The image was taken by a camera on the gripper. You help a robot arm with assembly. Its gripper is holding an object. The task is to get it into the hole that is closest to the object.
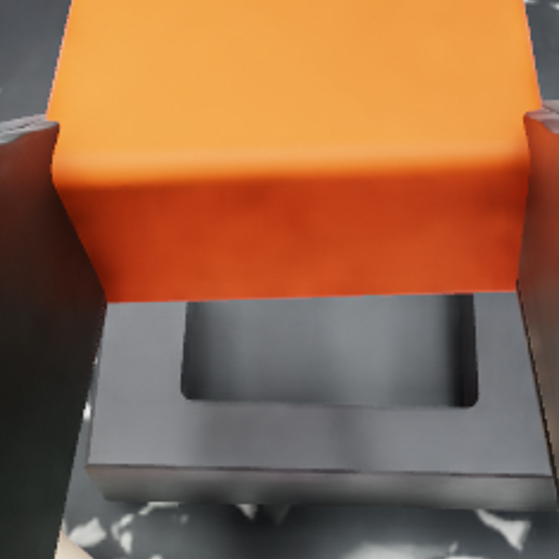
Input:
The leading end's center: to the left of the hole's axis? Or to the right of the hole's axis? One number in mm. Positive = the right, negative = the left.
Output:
-4.9
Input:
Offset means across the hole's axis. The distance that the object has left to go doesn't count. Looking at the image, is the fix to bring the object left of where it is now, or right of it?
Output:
The fix is to bring it right.
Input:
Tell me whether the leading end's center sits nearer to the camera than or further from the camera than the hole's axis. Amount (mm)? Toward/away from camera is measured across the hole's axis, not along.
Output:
7.8 mm nearer
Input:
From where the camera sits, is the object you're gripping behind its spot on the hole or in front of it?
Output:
In front
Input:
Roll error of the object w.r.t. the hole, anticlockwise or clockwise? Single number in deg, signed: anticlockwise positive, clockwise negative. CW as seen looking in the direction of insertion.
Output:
+1
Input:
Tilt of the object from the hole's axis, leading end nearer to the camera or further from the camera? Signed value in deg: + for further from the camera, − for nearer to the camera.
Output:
-11
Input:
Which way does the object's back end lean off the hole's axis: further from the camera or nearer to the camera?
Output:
further
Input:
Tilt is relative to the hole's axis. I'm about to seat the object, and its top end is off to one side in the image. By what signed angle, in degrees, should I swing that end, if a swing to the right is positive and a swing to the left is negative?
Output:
7°
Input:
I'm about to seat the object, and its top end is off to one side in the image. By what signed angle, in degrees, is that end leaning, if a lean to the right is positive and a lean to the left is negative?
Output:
-7°
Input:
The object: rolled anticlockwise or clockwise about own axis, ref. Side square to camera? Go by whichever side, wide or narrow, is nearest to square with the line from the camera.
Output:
clockwise
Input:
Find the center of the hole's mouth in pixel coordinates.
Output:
(331, 300)
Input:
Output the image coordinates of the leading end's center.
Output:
(308, 178)
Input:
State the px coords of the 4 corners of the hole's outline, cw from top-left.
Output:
(195, 200), (469, 210), (479, 408), (178, 400)
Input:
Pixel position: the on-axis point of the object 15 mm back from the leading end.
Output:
(297, 83)
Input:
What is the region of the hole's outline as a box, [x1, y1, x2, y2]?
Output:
[178, 200, 479, 408]
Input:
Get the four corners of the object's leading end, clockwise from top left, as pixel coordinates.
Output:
(124, 79), (497, 65), (530, 298), (85, 311)
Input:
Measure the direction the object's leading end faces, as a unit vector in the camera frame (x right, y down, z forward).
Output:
[0.05, 0.65, 0.76]
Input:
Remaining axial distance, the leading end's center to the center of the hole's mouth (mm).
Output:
57.0 mm
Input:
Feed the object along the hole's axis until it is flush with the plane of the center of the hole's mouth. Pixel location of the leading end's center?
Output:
(293, 343)
